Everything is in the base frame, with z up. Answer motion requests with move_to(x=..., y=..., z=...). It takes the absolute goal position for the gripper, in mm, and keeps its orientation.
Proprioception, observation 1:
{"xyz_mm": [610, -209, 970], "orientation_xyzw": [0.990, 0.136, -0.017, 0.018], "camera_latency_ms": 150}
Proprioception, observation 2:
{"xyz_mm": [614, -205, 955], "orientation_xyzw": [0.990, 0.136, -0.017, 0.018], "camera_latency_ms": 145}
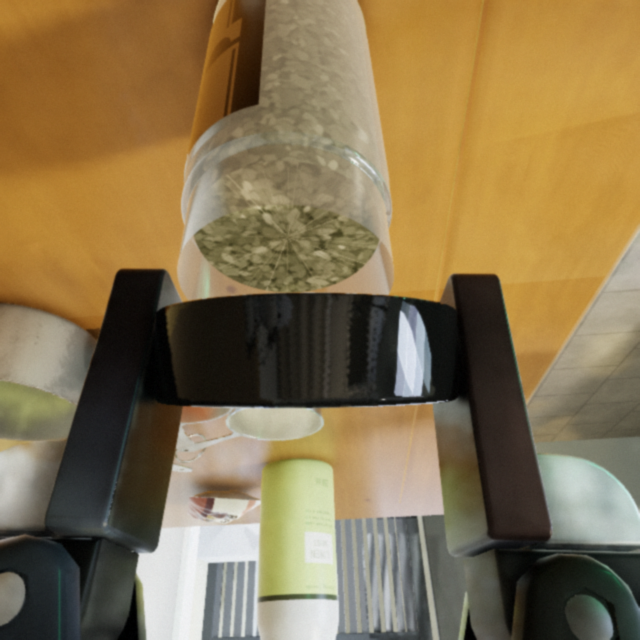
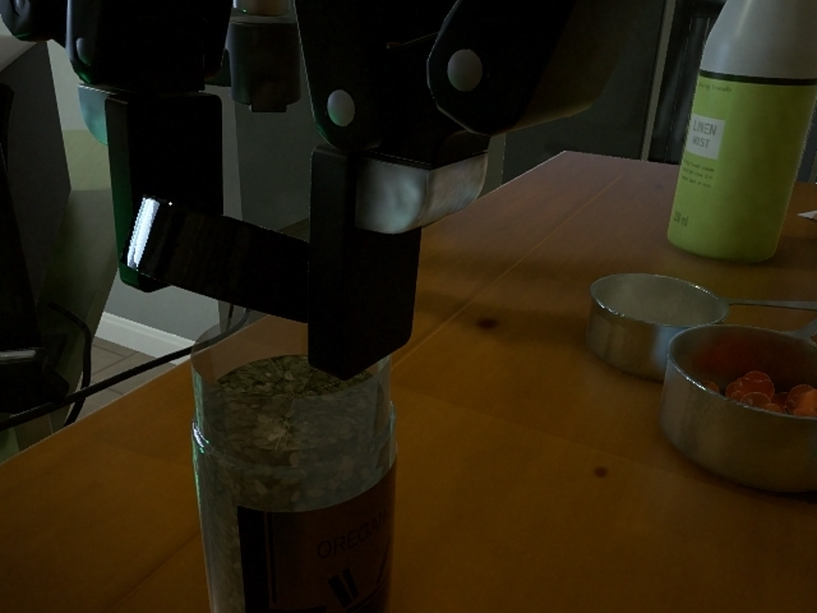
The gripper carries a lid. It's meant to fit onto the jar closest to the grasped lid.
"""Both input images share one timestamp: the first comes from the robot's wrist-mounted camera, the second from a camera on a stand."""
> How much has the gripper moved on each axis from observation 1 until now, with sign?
[4, 4, -15]
